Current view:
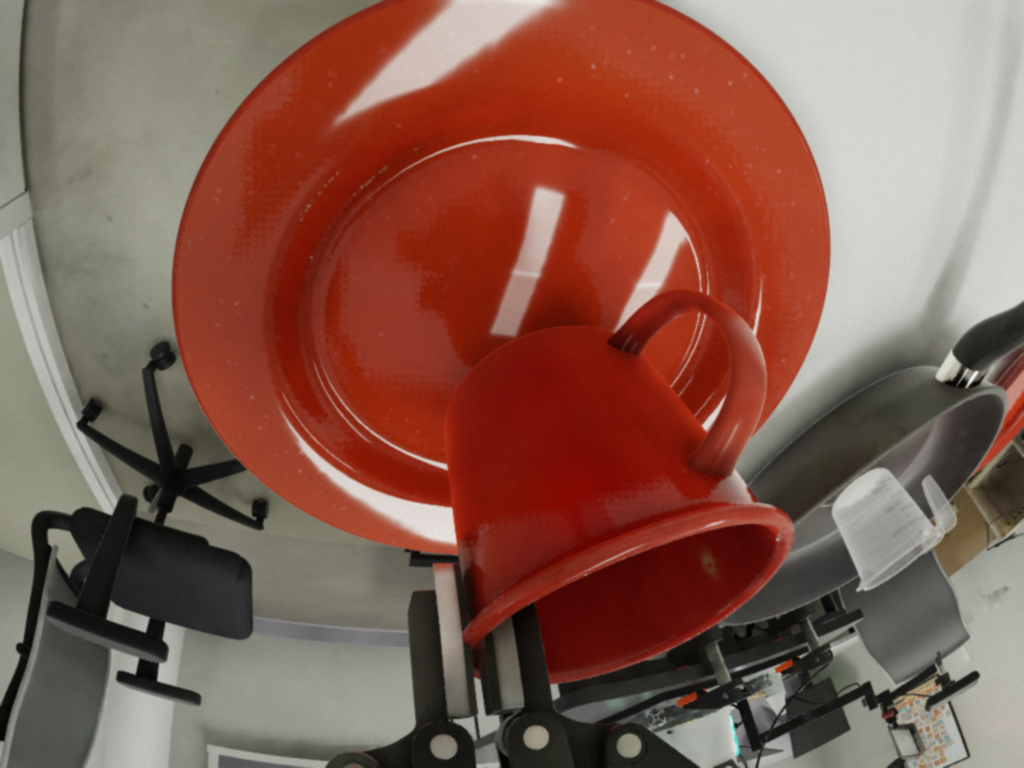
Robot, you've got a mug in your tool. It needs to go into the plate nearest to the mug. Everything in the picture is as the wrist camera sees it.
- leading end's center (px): (552, 417)
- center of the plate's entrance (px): (531, 378)
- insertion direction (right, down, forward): [-0.14, -0.65, 0.75]
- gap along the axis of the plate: 9.4 mm
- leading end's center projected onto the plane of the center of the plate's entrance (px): (547, 399)
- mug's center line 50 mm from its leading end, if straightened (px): (587, 535)

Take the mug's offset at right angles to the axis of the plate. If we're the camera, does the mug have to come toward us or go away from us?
toward us

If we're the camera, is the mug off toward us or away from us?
away from us

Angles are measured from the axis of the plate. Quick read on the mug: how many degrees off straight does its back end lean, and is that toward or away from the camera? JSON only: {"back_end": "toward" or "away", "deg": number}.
{"back_end": "toward", "deg": 2}

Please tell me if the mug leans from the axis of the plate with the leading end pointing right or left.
left

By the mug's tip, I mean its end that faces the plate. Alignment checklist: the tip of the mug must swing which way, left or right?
right
